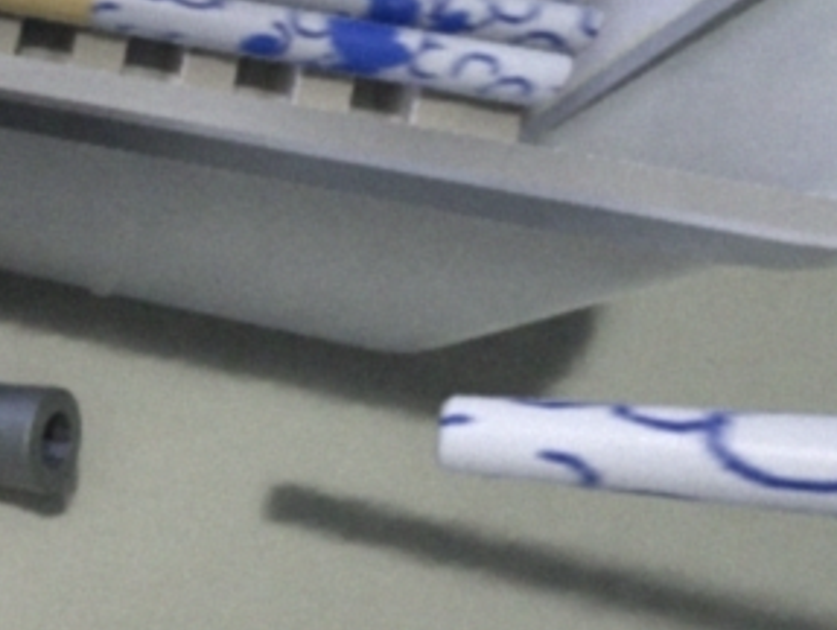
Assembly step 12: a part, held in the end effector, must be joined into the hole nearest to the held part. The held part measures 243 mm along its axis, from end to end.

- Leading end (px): (436, 432)
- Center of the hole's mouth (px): (56, 440)
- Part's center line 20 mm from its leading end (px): (795, 462)
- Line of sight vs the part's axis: 89°
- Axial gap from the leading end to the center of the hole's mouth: 37.8 mm
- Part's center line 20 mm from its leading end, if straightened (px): (795, 461)
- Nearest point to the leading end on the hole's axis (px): (426, 487)
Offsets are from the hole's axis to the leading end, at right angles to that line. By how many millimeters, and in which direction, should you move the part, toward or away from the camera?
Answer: 2.6 mm toward the camera
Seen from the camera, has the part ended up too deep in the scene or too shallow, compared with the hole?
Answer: Too deep
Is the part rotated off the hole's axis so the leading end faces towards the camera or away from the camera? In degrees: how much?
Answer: 0°
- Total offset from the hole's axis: 5.7 mm
